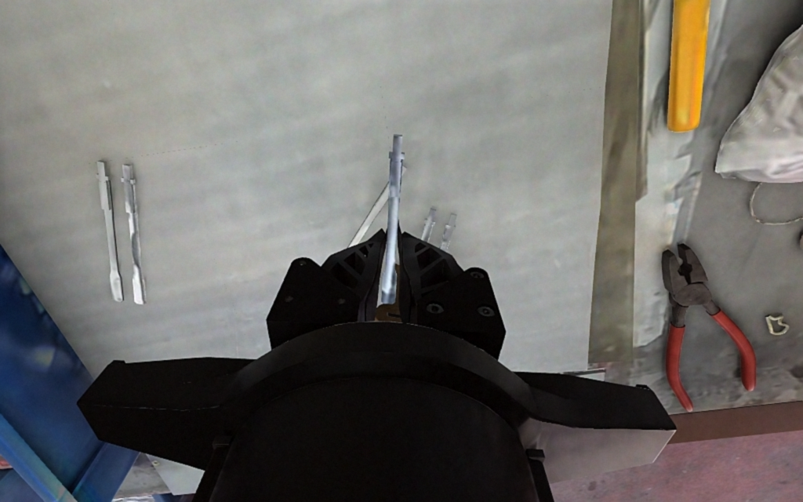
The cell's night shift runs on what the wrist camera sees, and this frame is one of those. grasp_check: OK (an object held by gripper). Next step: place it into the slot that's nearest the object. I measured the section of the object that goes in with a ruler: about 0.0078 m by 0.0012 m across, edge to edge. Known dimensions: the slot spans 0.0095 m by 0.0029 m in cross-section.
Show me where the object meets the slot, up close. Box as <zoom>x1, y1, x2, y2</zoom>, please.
<zoom>340, 250, 440, 350</zoom>
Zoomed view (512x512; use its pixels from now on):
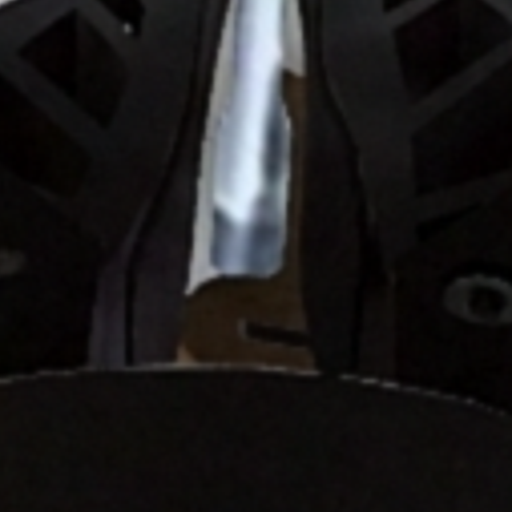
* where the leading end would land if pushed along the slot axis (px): (239, 300)
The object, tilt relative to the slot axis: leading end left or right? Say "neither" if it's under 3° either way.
right
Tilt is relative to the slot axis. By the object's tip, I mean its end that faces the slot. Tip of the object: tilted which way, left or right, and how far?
8° to the right
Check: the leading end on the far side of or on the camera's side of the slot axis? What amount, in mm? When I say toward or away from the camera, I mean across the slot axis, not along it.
far side, 4.3 mm
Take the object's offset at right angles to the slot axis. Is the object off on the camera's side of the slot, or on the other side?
the other side
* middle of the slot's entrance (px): (289, 337)
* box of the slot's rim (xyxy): [245, 321, 332, 351]
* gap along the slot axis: 3.6 mm
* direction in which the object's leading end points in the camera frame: [-0.06, 0.85, 0.53]
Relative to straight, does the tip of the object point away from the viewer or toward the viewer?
away
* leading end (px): (245, 274)
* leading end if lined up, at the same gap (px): (296, 310)
